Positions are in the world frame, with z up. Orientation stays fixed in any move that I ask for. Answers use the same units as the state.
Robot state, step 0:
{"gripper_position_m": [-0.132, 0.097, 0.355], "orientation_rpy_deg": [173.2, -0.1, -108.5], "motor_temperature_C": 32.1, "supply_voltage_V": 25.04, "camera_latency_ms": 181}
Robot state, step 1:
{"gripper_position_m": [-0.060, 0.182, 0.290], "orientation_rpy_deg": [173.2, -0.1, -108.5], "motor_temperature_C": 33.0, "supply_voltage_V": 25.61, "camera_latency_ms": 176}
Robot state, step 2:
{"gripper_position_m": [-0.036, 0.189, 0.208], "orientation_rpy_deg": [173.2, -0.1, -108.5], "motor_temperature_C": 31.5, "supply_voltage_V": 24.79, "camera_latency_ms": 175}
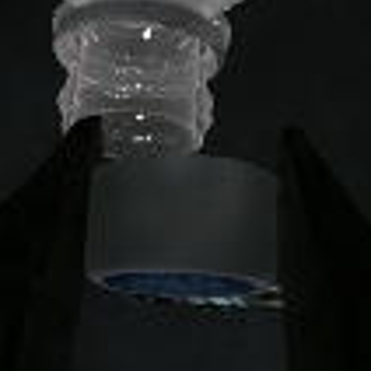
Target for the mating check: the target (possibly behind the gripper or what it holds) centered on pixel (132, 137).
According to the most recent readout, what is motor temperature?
31.5 C
